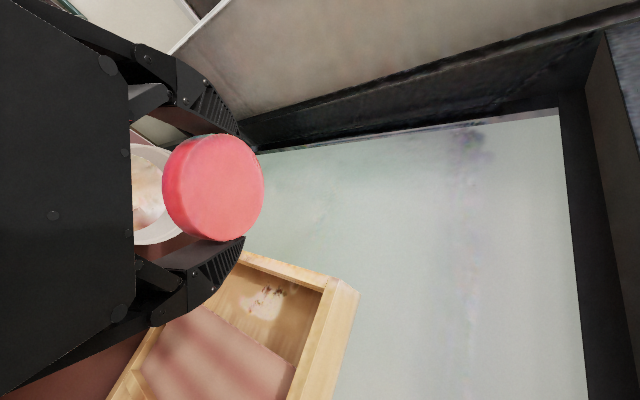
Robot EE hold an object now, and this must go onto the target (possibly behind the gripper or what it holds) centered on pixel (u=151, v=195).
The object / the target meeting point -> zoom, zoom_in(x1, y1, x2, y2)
zoom_in(30, 0, 350, 320)
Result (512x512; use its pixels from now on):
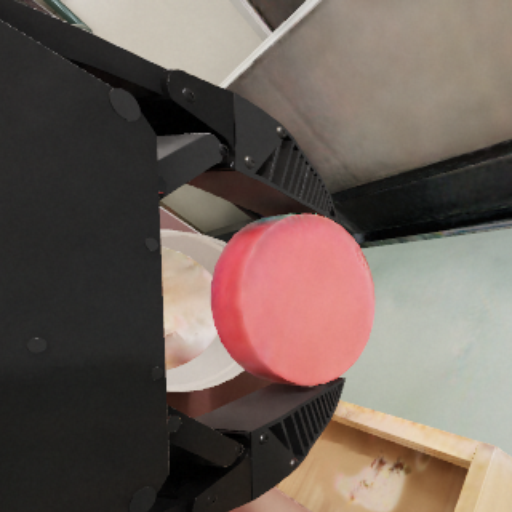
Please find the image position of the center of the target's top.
(193, 312)
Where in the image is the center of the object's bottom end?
(295, 300)
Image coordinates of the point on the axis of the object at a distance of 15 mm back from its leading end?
(321, 300)
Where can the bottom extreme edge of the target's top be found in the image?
(192, 391)
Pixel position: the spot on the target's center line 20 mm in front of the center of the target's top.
(211, 313)
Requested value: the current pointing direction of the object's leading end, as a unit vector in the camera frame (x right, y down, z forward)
[-0.91, -0.02, 0.41]
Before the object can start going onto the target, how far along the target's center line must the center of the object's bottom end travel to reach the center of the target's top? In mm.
20.5 mm
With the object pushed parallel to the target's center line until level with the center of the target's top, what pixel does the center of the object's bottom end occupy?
(274, 300)
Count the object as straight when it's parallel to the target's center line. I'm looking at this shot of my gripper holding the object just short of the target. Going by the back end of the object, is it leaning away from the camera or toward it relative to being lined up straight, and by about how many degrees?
Away from the camera, 14°
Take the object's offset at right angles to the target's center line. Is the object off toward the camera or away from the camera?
away from the camera
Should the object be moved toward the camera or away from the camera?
toward the camera
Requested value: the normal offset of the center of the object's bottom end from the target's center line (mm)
32.3 mm
